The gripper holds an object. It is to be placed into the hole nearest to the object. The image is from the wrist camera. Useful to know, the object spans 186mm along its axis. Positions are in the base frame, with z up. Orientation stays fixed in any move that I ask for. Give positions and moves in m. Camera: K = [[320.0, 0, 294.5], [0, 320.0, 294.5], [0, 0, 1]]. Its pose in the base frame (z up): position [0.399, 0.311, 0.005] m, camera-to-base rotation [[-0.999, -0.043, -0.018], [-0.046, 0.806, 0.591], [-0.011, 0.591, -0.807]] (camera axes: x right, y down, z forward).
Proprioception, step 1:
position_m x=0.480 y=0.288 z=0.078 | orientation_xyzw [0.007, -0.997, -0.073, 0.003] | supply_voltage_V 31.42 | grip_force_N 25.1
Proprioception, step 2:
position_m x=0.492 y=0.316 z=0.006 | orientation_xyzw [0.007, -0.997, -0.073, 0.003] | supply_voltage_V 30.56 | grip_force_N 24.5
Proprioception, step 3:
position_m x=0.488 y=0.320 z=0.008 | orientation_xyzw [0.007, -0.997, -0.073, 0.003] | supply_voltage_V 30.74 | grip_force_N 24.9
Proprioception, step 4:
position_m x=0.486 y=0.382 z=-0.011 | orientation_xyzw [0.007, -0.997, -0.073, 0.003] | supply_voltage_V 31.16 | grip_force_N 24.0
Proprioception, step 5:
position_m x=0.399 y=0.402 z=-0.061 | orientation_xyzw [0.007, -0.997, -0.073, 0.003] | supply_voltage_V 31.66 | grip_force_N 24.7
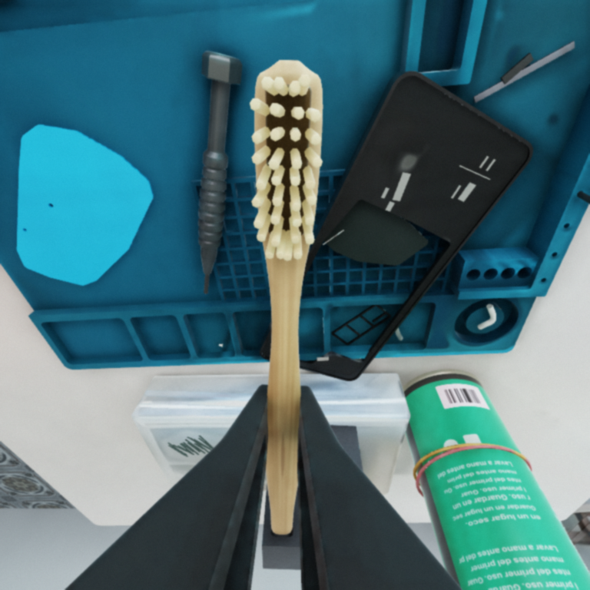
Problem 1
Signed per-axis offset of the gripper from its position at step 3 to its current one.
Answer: x=-0.089 y=0.082 z=-0.069
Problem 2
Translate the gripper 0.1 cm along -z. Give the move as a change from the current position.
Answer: x=0.000 y=0.000 z=-0.001
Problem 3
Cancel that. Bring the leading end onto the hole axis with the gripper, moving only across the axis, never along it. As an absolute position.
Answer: x=0.399 y=0.402 z=-0.063
